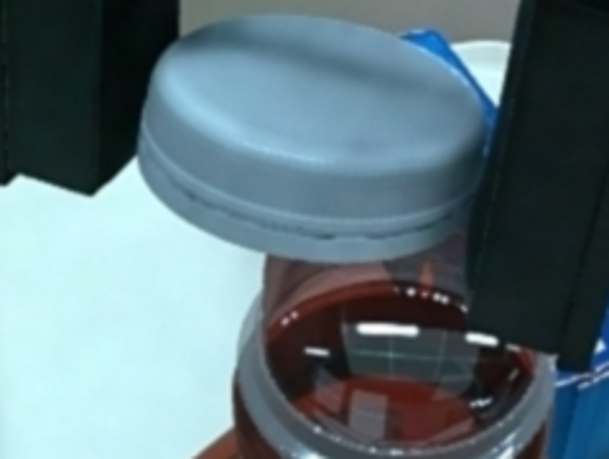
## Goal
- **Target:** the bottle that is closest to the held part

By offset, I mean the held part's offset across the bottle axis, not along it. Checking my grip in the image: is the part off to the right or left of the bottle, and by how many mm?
Left, 13 mm

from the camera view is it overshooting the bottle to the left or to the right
to the left

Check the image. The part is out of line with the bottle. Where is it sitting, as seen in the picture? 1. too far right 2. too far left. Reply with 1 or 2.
2

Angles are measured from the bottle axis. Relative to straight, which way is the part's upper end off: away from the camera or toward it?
Its upper end is off away from the camera.

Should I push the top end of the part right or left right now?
Left

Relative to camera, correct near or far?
Near

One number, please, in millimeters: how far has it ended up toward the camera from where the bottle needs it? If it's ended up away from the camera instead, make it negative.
-8 mm

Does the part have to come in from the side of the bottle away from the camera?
Yes
